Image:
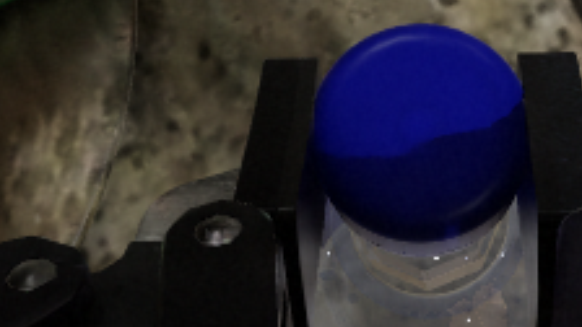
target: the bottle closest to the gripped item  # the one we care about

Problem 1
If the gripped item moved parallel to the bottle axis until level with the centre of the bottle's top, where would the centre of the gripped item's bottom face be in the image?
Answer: (422, 161)
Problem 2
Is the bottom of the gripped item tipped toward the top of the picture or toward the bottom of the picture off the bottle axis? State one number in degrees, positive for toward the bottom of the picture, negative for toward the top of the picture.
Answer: 0
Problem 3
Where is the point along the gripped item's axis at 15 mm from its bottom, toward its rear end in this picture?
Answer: (420, 134)
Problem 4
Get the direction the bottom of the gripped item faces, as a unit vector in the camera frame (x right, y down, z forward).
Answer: [0.06, 0.18, 0.98]
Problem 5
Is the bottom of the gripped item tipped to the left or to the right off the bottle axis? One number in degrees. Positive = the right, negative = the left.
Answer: -1
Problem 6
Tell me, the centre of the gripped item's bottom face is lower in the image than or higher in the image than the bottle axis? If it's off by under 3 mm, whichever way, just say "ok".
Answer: higher
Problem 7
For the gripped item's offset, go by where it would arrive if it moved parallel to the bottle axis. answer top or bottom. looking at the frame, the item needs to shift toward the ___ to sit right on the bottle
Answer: bottom
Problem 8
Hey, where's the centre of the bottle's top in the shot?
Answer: (425, 199)
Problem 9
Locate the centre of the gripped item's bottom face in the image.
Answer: (421, 157)
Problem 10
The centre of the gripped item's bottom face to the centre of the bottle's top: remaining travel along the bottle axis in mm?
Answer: Unclear from nearly end-on: about 0 to 6 mm. A look from the side would help.
